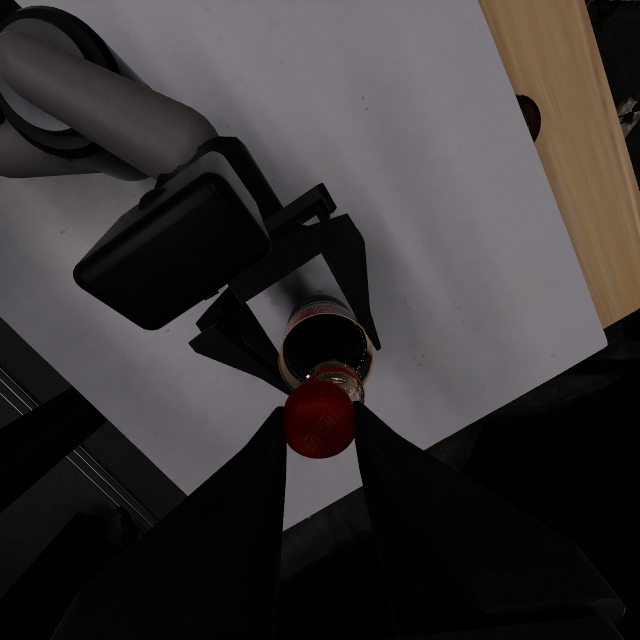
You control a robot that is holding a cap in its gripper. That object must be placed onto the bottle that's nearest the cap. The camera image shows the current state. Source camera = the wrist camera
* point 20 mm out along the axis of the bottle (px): [341, 444]
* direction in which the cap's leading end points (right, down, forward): [-0.06, -0.29, 0.96]
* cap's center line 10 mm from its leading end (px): [320, 426]
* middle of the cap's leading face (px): [318, 410]
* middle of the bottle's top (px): [336, 412]
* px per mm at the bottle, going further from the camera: 2.0
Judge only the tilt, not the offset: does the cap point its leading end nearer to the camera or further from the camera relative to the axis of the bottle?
nearer
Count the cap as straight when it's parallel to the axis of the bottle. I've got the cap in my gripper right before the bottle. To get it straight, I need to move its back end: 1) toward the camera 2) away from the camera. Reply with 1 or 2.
1
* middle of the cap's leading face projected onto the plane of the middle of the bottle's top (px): [318, 409]
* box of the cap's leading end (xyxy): [283, 379, 352, 439]
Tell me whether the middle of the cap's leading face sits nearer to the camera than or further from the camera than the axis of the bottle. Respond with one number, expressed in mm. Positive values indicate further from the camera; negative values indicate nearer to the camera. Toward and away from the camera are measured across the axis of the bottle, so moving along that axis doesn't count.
-3
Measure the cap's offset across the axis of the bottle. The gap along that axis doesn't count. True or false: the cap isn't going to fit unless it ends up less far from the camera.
False
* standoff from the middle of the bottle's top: 1 mm
